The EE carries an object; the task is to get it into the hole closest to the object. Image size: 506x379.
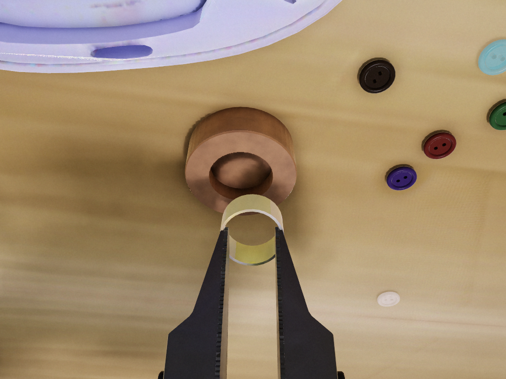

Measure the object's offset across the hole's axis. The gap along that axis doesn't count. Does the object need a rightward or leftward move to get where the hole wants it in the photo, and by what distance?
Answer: Leftward, 3.9 mm

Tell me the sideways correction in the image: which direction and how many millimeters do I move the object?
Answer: Left, 3.9 mm

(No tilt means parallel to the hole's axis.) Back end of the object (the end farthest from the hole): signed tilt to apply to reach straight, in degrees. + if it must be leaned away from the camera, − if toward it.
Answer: 19°

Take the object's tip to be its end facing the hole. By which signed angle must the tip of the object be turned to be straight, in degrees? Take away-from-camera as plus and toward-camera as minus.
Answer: -19°

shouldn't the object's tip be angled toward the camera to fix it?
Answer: yes

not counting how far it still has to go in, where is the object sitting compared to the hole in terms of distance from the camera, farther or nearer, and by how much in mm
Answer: farther, 4.3 mm

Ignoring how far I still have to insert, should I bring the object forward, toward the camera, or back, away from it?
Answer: I should bring it forward.

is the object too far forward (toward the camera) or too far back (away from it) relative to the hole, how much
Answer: too far back, 4.3 mm
